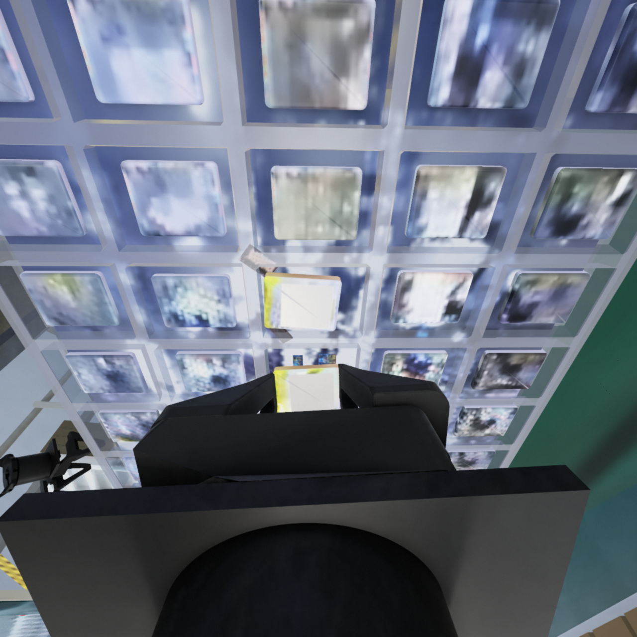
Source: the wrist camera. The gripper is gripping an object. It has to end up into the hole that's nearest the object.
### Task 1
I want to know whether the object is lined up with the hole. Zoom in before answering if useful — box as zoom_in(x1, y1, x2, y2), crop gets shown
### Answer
zoom_in(230, 300, 410, 480)
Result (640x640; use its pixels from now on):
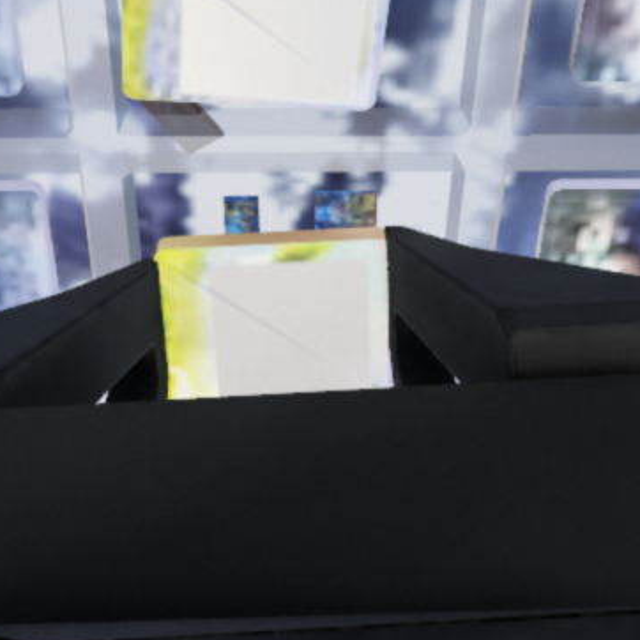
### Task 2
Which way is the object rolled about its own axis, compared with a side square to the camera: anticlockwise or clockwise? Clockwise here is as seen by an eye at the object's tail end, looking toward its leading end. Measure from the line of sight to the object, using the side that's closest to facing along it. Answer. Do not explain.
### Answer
anticlockwise
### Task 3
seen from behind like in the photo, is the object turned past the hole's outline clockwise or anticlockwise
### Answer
anticlockwise
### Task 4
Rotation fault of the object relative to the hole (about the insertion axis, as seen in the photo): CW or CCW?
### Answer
CCW
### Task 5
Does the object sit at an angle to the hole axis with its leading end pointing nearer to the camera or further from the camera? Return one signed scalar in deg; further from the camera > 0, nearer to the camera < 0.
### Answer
+16
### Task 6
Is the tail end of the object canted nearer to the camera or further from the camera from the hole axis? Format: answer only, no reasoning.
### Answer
nearer
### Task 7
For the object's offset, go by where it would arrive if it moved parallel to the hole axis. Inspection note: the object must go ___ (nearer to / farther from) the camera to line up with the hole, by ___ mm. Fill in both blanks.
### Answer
Nearer to, 3.9 mm
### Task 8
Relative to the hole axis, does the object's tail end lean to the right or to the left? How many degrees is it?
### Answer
0 deg
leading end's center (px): (276, 312)
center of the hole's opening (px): (293, 270)
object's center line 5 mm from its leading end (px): (276, 331)
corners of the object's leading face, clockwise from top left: (155, 234), (388, 223), (391, 385), (170, 396)
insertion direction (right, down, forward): [-0.03, -0.56, 0.83]
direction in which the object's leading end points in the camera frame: [-0.03, -0.32, 0.95]
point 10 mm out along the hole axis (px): (294, 322)
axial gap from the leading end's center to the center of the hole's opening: 4.3 mm
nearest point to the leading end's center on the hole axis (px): (293, 292)
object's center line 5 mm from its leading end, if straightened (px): (276, 338)
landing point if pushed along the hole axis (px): (276, 290)
